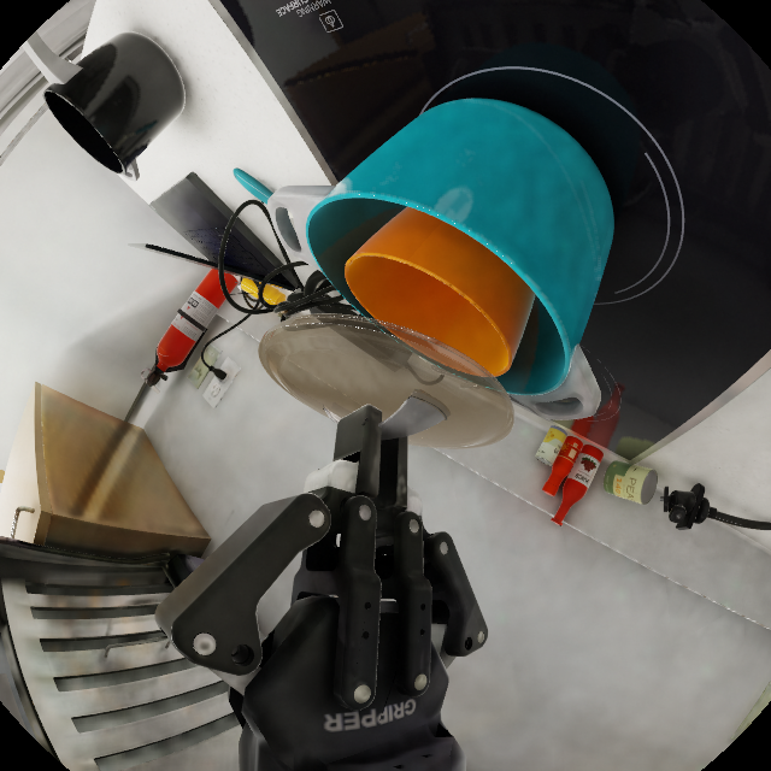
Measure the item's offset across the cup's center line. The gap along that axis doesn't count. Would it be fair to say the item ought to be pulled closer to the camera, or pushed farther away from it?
pulled
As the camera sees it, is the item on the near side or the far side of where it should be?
the far side
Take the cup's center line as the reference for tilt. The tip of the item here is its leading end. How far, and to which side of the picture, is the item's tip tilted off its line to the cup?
14° to the left
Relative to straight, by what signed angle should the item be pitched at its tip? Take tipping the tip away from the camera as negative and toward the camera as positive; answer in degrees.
+15°
